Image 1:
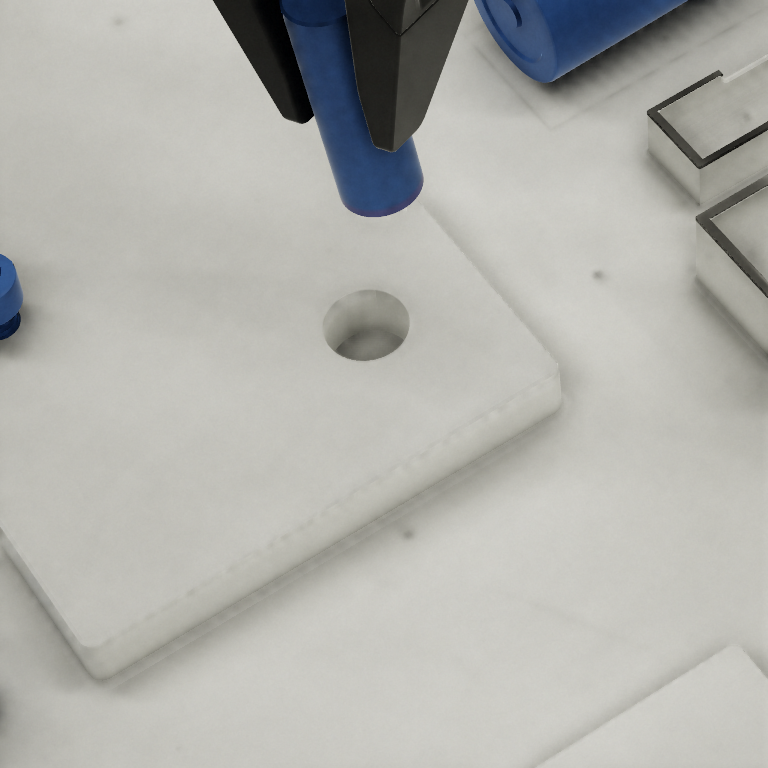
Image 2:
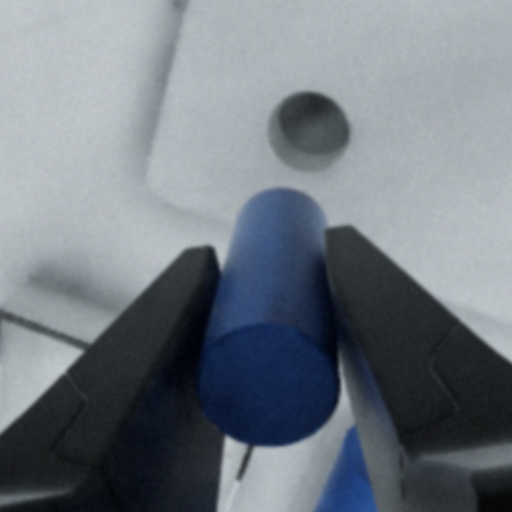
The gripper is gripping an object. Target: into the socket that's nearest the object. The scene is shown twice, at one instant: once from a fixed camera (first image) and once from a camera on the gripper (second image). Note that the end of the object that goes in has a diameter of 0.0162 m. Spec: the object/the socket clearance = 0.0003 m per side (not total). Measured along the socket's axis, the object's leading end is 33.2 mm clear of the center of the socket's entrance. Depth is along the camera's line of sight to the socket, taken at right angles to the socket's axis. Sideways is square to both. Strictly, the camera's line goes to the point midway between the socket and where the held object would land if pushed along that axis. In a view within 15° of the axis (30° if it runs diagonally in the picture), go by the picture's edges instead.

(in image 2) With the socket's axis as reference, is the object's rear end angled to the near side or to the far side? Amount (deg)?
4 deg to the near side
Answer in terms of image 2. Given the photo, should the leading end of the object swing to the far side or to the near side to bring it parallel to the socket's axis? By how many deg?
4 deg to the near side
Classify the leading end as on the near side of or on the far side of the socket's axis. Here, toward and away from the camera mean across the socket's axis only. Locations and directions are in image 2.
Far side
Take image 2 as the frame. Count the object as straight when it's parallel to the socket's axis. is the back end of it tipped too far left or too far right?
right
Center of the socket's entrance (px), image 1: [365, 324]
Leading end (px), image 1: [382, 187]
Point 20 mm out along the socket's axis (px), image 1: [355, 262]
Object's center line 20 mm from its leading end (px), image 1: [358, 112]
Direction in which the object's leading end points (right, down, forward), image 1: [0.21, 0.63, 0.75]
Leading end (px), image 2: [281, 232]
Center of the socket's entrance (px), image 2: [308, 132]
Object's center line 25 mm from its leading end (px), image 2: [278, 294]
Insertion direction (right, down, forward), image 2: [0.23, -0.43, 0.87]
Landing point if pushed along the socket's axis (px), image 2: [308, 177]
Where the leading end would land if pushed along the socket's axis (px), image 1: [397, 292]
